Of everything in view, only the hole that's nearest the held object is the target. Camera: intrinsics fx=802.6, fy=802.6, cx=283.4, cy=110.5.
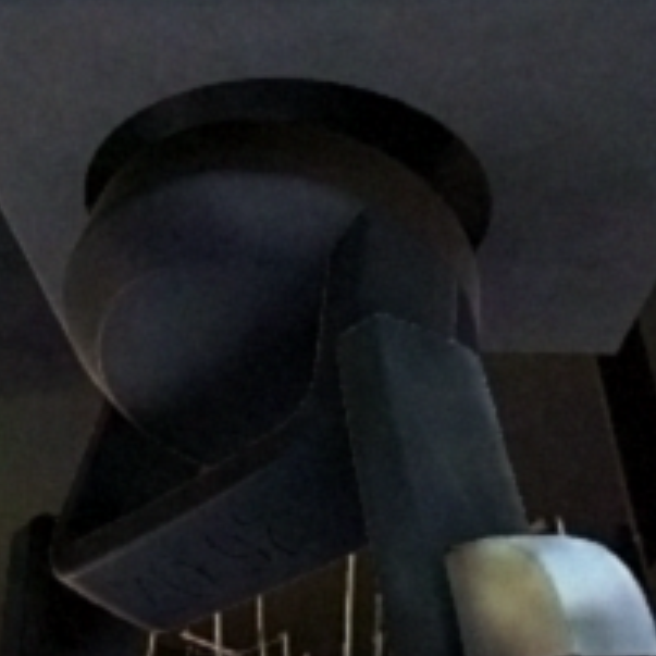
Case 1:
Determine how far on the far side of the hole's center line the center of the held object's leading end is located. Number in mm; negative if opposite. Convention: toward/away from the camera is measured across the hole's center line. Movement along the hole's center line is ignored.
6.0
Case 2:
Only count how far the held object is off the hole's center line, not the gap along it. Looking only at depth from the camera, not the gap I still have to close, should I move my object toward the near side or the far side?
Toward the near side.
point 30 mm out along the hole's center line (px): (278, 362)
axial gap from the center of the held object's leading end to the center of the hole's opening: 10.2 mm
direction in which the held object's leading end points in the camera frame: [0.16, -0.54, 0.83]
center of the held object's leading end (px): (278, 279)
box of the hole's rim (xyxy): [84, 77, 491, 316]
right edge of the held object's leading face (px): (475, 309)
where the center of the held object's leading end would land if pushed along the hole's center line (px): (280, 235)
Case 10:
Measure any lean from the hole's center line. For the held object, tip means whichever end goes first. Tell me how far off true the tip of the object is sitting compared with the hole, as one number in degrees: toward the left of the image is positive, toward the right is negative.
-7°
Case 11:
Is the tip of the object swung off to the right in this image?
Yes.
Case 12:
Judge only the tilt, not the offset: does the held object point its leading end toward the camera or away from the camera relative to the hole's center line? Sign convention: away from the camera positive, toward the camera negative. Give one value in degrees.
14
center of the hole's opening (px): (286, 219)
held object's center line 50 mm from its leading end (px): (220, 528)
